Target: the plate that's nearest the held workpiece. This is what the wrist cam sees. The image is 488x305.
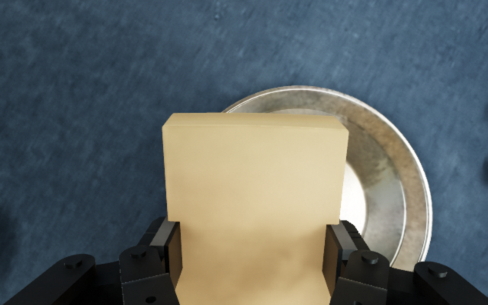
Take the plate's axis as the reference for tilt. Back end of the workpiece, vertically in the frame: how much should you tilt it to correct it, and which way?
19°, up

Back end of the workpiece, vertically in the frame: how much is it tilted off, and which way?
19°, down

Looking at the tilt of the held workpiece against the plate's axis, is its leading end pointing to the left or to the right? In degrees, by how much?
1° left

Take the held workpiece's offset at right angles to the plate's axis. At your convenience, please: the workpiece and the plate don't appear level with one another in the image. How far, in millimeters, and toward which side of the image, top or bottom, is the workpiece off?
Toward the top, 0.9 mm

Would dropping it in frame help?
Yes

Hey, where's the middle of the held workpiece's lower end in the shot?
(252, 219)

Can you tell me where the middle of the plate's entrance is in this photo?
(300, 213)

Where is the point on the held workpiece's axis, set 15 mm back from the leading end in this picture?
(252, 236)

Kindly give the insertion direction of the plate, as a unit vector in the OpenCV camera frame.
[0.04, 0.01, 1.00]

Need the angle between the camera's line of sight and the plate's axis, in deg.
12

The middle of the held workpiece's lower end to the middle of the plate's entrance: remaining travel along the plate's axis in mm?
Can't tell exactly when looking along the axis: about 9 to 28 mm. A look from the side would help.

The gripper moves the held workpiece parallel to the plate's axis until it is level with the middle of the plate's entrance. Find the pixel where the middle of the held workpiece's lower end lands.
(253, 211)
